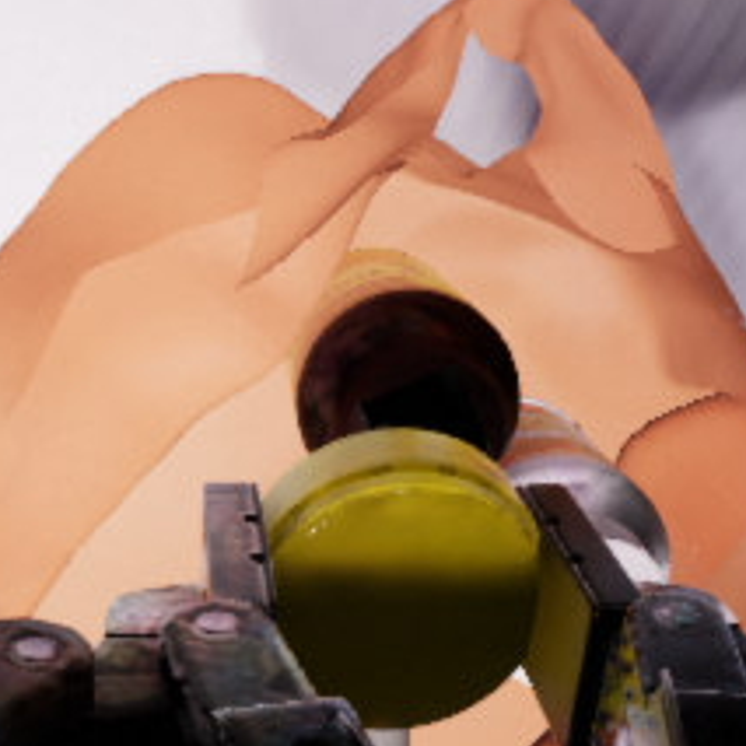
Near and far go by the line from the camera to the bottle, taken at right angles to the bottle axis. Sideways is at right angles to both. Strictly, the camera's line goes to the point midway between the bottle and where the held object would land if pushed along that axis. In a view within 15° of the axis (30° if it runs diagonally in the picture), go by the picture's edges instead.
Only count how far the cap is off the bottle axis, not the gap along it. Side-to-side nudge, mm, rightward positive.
14.0 mm
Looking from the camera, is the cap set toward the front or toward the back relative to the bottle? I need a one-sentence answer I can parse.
It is set toward the front.
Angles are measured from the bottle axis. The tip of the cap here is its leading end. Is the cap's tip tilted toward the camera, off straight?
Yes.
